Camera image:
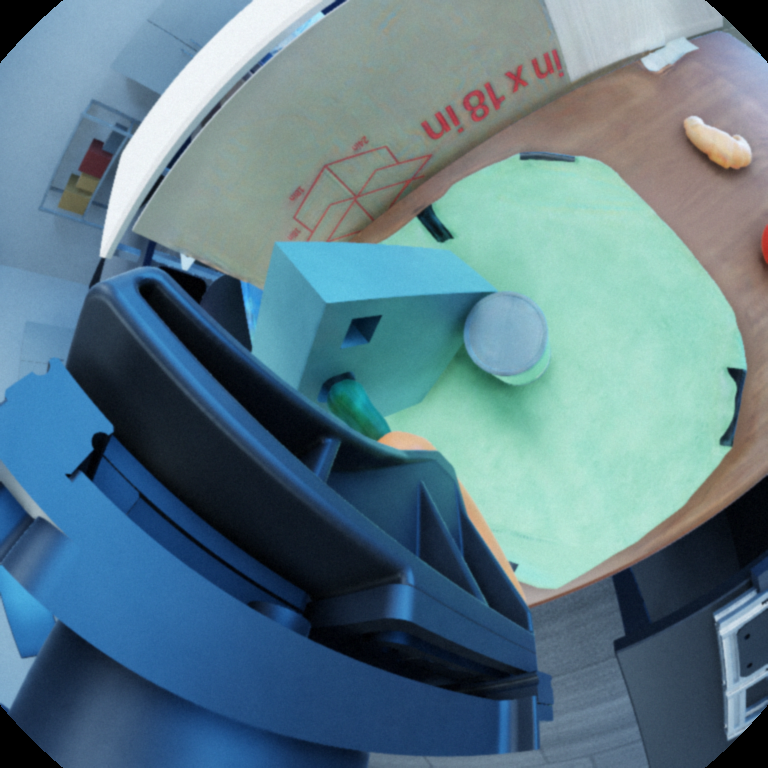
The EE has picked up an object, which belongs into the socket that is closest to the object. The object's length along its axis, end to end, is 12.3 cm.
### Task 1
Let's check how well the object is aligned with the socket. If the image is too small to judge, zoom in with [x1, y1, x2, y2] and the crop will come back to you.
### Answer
[240, 330, 400, 490]
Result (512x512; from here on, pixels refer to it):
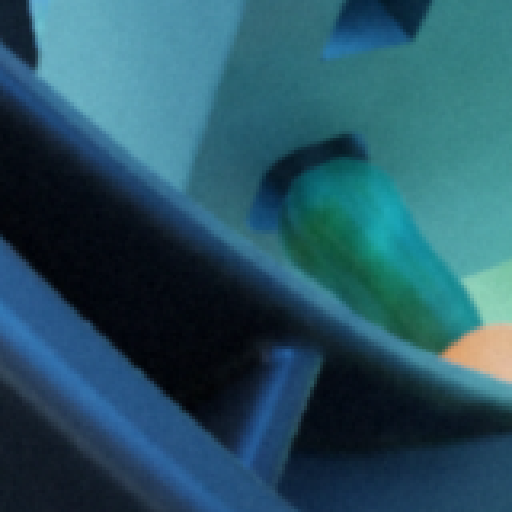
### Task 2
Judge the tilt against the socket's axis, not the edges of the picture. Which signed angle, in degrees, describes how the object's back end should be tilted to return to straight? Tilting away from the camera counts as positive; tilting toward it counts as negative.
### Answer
-6°
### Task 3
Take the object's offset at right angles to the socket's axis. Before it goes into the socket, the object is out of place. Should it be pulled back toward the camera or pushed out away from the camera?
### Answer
Pushed out
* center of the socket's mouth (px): (309, 184)
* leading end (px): (309, 181)
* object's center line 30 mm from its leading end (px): (449, 353)
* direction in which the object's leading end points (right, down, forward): [-0.63, -0.72, 0.29]
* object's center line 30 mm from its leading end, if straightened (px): (437, 355)
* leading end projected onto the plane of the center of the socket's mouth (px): (296, 164)
